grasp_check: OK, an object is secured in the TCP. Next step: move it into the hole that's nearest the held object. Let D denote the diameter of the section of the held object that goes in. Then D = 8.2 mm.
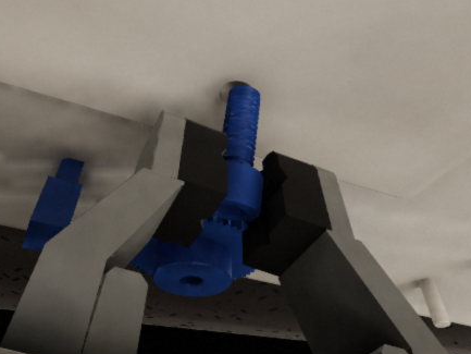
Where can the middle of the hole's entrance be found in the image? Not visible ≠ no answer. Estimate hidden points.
[236, 93]

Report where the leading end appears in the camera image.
[244, 94]

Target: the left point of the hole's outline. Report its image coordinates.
[219, 94]

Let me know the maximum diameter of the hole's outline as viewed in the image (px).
34 px

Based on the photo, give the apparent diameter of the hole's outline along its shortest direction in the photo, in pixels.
24 px

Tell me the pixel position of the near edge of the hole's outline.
[235, 81]

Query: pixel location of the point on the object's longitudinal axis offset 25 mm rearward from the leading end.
[231, 194]

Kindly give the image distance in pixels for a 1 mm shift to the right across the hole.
3.7

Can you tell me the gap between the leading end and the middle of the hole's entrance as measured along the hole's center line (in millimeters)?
4 mm

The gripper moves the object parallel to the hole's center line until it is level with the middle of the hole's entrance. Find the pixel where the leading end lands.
[244, 84]

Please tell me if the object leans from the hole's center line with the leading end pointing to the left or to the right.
right

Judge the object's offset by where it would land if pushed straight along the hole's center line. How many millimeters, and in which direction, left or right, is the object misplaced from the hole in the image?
2 mm, right

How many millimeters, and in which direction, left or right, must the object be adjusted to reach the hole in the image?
2 mm, left

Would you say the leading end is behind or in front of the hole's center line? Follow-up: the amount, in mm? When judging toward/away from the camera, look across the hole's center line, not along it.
in front, 3 mm

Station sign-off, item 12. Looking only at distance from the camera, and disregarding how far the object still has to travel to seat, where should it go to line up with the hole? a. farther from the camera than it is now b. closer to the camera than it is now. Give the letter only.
a

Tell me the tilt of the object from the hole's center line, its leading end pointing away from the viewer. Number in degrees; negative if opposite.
-11

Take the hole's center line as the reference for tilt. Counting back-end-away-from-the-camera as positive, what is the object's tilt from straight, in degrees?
11 degrees
